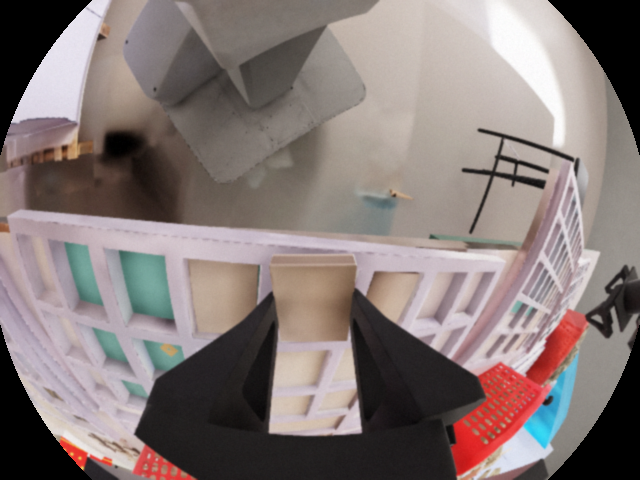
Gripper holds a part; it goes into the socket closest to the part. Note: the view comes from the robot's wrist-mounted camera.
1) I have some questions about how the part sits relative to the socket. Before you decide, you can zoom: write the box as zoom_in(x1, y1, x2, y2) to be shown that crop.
zoom_in(220, 170, 440, 390)
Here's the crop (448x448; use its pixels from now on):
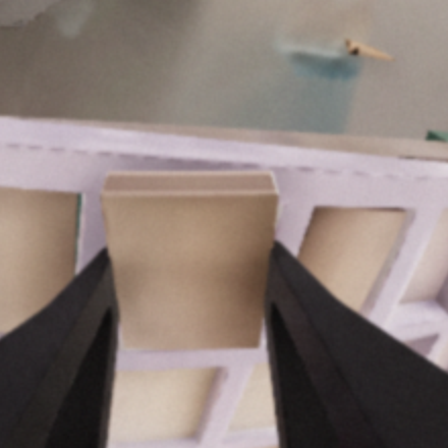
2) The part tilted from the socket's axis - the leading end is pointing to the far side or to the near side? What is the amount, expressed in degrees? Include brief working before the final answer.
Leading end at (190,258)
10 mm back along its center line: (190,285)
If it were straight, that would be at (200,282)
The difference has a component of 0.3 px to the far side
At about 3.05 px/mm, that's 0.3 / 3.05 = 0.1 mm
Its back end leans asin(0.1 / 10) = 1° that way, so its leading end points to the near side
So: 1° to the near side
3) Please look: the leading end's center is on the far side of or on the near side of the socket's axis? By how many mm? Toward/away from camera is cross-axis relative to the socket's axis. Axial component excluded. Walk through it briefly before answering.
Leading end at (190,258), socket at (195,285)
Gap along the axis ≈ 6.9 mm
Pushed straight in, it lands at (185,242)
Its miss has a component of 43.7 px to the near side
Scale that way ≈ 2.73 px/mm
Offset = 43.7 / 2.73 = 16.0 mm
So: 16.0 mm to the near side
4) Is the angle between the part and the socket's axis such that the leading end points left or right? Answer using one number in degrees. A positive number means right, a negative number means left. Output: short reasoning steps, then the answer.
Leading end at (190,258)
10 mm back along its center line: (190,285)
If it were straight, that would be at (200,282)
The difference has a component of 9.7 px left
At about 4.19 px/mm, that's 9.7 / 4.19 = 2.3 mm
Its back end leans asin(2.3 / 10) = 13° that way, so its leading end points right
So: 13
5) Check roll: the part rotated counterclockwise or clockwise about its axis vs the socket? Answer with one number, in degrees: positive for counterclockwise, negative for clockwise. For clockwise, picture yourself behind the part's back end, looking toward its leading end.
12
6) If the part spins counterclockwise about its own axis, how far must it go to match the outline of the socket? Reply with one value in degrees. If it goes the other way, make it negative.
-12
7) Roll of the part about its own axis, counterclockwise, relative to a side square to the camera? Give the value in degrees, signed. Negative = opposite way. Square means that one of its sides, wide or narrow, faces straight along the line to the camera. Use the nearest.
1
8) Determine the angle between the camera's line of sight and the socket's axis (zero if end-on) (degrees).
43
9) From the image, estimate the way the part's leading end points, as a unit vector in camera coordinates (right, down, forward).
[-0.02, -0.46, 0.89]
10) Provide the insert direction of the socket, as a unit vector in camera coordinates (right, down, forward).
[-0.24, -0.39, 0.89]
